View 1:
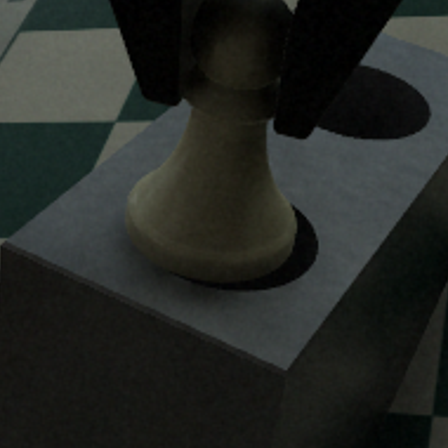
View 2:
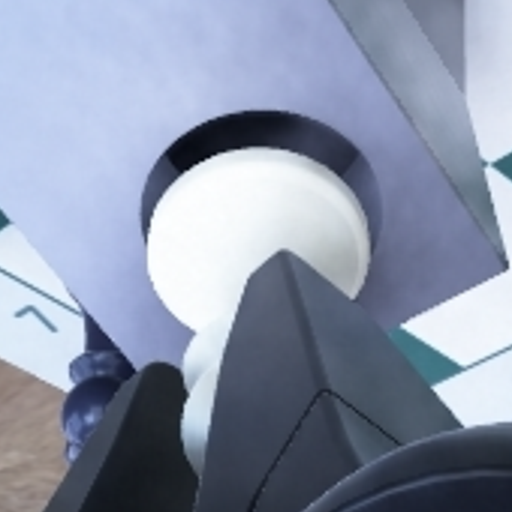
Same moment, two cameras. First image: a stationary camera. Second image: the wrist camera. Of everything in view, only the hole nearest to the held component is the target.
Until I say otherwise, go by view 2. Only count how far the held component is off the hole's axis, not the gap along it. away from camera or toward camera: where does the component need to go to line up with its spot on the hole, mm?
toward camera, 2.3 mm
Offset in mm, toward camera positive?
-2.3 mm
